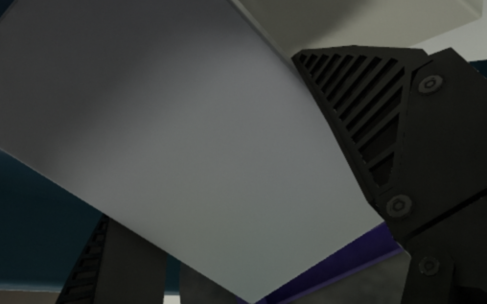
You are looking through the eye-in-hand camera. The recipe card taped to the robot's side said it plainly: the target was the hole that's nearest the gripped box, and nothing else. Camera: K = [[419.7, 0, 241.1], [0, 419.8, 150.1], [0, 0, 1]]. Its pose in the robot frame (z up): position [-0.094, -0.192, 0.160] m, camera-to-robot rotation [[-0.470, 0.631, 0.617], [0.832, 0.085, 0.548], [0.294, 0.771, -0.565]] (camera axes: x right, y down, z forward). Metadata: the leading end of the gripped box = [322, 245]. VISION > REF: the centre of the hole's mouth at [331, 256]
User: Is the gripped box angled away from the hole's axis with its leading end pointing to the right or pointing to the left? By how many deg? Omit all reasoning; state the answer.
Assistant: Right, 19°

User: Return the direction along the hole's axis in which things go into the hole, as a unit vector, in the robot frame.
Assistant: [0.59, 0.81, 0.00]

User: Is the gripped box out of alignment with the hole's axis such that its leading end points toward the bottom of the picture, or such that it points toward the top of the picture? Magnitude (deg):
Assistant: Down, 16°

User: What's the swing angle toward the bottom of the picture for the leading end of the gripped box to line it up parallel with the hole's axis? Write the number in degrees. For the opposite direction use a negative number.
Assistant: -16

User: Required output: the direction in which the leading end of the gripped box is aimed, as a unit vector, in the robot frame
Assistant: [0.35, 0.86, 0.37]

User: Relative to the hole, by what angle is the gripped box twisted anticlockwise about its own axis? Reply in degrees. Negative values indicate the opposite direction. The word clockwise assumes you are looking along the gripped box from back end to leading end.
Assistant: 1

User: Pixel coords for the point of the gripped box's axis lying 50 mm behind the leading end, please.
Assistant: [241, 178]

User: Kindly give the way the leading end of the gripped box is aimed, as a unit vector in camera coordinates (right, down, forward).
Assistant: [0.66, 0.58, 0.47]

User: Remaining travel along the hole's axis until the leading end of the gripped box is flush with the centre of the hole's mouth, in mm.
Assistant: 18.0 mm

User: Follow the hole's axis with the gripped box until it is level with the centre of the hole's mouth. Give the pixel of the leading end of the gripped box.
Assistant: [332, 255]

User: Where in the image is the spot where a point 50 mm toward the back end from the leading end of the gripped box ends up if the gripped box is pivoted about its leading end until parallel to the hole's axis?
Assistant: [283, 204]
